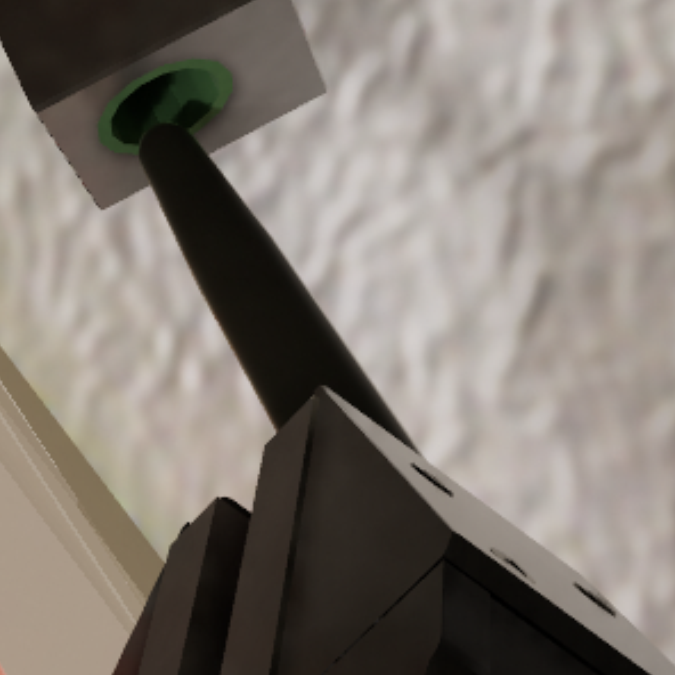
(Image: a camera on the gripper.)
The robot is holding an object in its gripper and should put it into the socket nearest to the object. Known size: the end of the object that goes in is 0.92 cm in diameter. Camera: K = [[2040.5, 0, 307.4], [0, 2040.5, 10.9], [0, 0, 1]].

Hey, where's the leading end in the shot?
(156, 134)
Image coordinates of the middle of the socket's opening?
(165, 107)
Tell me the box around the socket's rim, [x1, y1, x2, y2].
[111, 68, 219, 145]
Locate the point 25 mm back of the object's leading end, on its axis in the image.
(290, 350)
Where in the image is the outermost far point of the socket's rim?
(179, 134)
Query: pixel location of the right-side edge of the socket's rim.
(219, 80)
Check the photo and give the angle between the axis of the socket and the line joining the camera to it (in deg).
59 degrees
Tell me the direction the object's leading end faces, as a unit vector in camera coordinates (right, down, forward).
[-0.49, -0.70, 0.52]
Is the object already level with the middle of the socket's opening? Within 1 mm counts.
yes
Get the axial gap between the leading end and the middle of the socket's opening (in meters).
0.0008 m
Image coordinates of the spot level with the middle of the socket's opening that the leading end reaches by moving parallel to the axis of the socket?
(153, 127)
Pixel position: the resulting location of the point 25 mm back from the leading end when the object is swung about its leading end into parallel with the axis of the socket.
(272, 361)
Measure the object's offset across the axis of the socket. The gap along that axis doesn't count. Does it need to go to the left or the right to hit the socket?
right
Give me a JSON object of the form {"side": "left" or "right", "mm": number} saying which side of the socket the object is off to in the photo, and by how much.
{"side": "left", "mm": 1.8}
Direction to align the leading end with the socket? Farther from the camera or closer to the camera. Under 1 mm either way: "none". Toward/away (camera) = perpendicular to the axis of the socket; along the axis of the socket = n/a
closer
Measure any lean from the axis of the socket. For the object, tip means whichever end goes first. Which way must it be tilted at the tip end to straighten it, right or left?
right
